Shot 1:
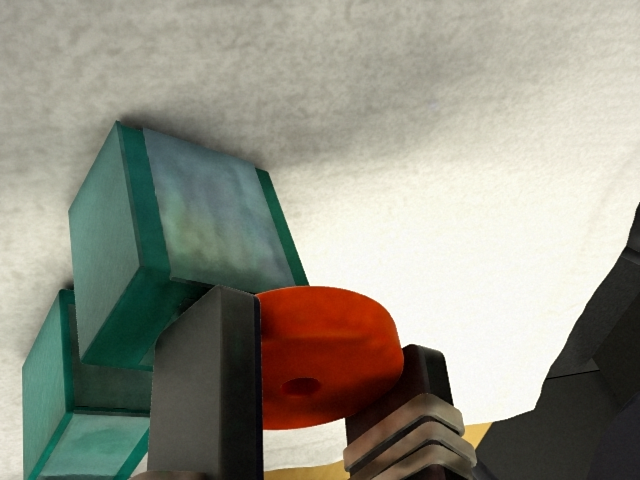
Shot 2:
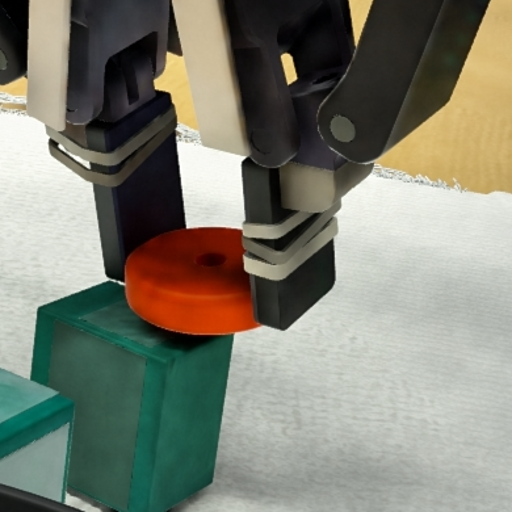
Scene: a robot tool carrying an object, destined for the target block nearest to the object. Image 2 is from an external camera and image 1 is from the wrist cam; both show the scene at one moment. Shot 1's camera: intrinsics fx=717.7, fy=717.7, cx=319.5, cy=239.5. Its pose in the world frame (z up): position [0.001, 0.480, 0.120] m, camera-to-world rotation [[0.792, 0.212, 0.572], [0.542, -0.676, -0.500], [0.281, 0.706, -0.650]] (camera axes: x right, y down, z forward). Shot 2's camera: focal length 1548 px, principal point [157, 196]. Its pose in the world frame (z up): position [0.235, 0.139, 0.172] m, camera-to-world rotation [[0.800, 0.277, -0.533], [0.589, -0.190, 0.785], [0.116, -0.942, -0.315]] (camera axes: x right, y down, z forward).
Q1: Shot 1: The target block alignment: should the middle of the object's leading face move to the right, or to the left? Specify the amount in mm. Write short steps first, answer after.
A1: Leading end at [293, 340], target block at [203, 336]
Gap along the axis ≈ 5.5 mm
Pushed straight on, it lands at [285, 316]
Its miss has a component of 84.8 px to the right
Scale that way ≈ 5.61 px/mm
Offset = 84.8 / 5.61 = 15.1 mm
Answer: left, 15.1 mm

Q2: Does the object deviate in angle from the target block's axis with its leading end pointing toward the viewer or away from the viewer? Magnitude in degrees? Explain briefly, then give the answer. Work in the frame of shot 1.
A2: If it were straight, the object would be seen about 56° from end-on
It's seen about 60° from end-on
Its back end leans 60 - 56 = 4° away from the viewer, so its leading end points toward the viewer
Answer: toward, 4 degrees

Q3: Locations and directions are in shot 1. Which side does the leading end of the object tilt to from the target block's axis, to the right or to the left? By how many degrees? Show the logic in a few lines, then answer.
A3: Leading end at [293, 340]
10 mm back along its center line: [300, 391]
If it were straight, that would be at [308, 388]
The difference has a component of 8.6 px to the left
At about 5.96 px/mm, that's 8.6 / 5.96 = 1.4 mm
Its back end leans asin(1.4 / 10) = 8° that way, so its leading end points to the right
Answer: right, 8 degrees
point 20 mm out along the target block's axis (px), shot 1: [225, 435]
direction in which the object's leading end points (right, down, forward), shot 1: [-0.15, -0.78, 0.61]
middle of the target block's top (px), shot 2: [137, 313]
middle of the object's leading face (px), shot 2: [210, 298]
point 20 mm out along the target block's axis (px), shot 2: [148, 226]
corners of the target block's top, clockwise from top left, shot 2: [37, 303], [112, 275], [237, 323], [166, 356]
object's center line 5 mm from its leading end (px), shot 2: [210, 277]
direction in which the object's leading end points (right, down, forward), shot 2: [0.02, 0.92, 0.39]
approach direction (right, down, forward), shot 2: [-0.12, 0.94, 0.32]
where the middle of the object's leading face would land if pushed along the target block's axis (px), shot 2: [207, 321]

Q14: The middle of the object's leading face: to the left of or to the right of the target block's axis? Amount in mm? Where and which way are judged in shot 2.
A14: right, 15.1 mm

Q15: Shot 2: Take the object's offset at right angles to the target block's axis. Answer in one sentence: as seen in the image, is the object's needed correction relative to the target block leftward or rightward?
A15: Its needed correction is leftward.
